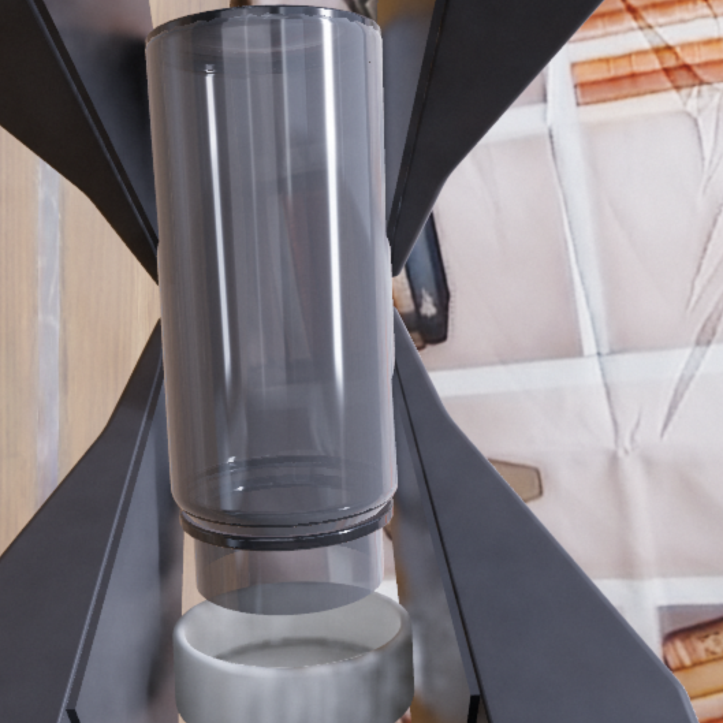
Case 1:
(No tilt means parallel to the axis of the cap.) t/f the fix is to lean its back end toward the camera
false
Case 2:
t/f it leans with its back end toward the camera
true
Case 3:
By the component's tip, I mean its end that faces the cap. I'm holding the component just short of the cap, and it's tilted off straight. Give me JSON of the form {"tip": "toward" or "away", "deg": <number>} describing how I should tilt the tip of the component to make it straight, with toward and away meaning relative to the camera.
{"tip": "toward", "deg": 3}
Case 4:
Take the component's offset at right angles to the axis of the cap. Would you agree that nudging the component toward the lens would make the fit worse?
No
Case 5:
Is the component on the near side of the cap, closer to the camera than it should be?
No
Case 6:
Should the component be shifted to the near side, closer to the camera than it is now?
Yes
